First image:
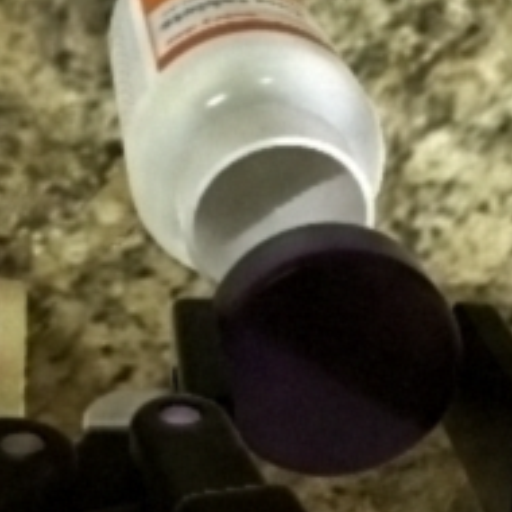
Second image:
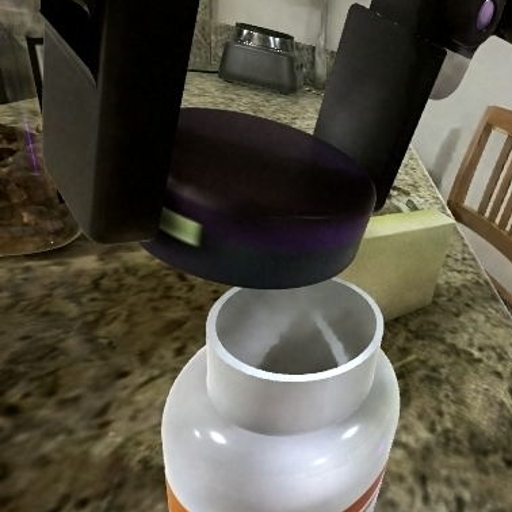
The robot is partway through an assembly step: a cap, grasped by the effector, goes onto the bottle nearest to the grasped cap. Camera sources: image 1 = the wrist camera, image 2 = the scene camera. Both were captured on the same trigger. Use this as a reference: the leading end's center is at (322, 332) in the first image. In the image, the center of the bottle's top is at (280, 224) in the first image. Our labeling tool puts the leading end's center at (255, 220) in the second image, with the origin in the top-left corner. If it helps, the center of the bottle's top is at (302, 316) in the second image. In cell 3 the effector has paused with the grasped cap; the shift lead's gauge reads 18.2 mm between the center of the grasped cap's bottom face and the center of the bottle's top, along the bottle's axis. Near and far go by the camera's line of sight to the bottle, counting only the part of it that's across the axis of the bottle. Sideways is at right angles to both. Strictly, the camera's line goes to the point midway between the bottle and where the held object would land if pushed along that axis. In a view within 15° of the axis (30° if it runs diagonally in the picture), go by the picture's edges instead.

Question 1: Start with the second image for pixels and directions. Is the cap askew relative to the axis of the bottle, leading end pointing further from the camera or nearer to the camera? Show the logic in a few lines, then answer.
If it were straight, the cap would be seen about 64° from end-on
It's seen about 58° from end-on
Its rear end leans 64 - 58 = 6° nearer to the camera, so its leading end points further from the camera
=> further
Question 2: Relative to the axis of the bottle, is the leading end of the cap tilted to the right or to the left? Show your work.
Leading end at (255, 220)
10 mm back along its center line: (266, 174)
If it were straight, that would be at (257, 170)
The difference has a component of 9.3 px to the right
At about 6.2 px/mm, that's 9.3 / 6.2 = 1.5 mm
Its rear end leans asin(1.5 / 10) = 9° that way, so its leading end points to the left
=> left
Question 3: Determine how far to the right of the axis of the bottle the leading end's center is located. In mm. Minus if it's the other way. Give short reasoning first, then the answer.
Leading end at (255, 220), bottle at (302, 316)
Gap along the axis ≈ 18.2 mm
Pushed straight on, it lands at (252, 298)
Its miss has a component of 50.4 px to the left
Scale that way ≈ 5.19 px/mm
Offset = 50.4 / 5.19 = 9.7 mm
=> -9.7
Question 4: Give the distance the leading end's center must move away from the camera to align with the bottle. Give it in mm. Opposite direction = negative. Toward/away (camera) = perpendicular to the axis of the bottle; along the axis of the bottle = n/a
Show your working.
The second image: leading end at (255, 220), bottle at (302, 316)
The first image: leading end at (322, 332), bottle at (280, 224)
Let g be the gap along the axis, d the offset away from the second image's camera, and s the offset to the right in the second image
s ≈ -9.7 mm
In the second image it looks 17.4 mm out along the axis: 0.78 g + 0.63 d + 0.05 s = 17.4
In the first image it looks 0.0 mm across the axis (right is positive): -0.85 d - 0.52 s = 0.0
Solving: g = 18.1 mm, d = 5.9 mm
=> -5.9
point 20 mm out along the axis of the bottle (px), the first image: (304, 286)
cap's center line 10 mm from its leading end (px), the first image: (333, 360)
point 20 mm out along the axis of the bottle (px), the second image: (311, 230)
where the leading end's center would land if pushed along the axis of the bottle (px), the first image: (299, 274)
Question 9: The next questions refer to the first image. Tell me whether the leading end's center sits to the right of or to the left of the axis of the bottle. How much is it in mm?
0.0 mm
